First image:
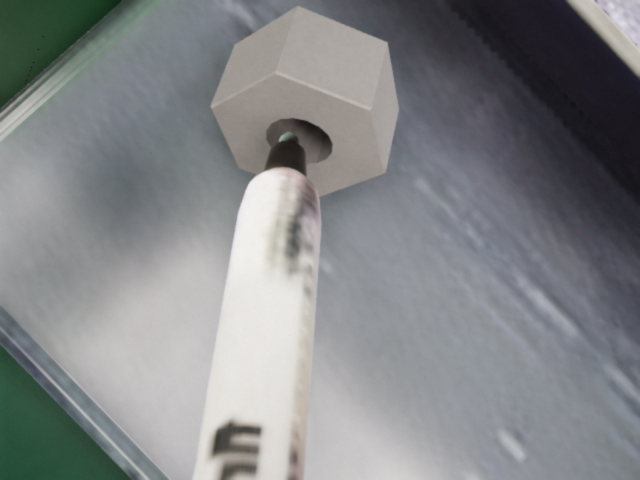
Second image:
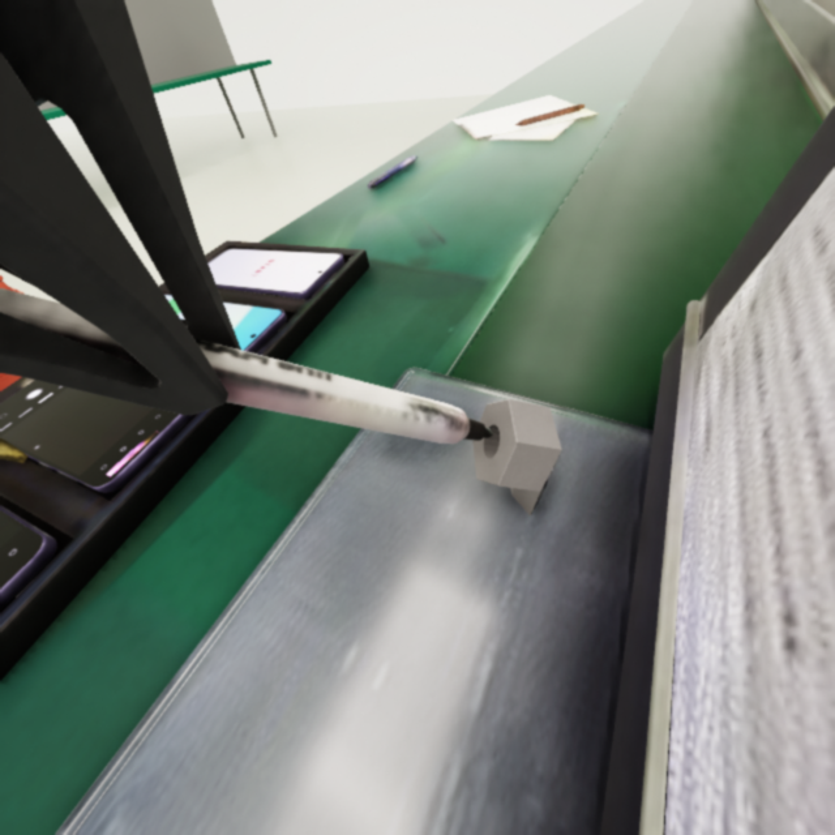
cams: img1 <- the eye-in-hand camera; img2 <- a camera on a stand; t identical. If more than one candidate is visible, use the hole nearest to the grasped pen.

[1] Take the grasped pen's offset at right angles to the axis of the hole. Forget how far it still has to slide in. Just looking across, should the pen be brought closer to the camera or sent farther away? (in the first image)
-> farther away

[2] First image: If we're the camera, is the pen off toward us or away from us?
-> toward us

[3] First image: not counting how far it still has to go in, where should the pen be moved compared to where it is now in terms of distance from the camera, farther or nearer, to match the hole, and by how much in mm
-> farther, 2 mm

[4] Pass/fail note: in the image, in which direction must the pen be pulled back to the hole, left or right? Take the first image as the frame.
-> Right

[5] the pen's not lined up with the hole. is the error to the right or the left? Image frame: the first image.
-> to the left

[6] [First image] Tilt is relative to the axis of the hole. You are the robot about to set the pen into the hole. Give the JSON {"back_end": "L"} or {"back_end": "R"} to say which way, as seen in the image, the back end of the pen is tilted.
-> {"back_end": "R"}

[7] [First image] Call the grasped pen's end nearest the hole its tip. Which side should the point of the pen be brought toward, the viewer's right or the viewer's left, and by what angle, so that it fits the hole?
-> The viewer's right, 7°

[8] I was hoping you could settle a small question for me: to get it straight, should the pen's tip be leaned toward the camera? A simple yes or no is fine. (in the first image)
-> Yes
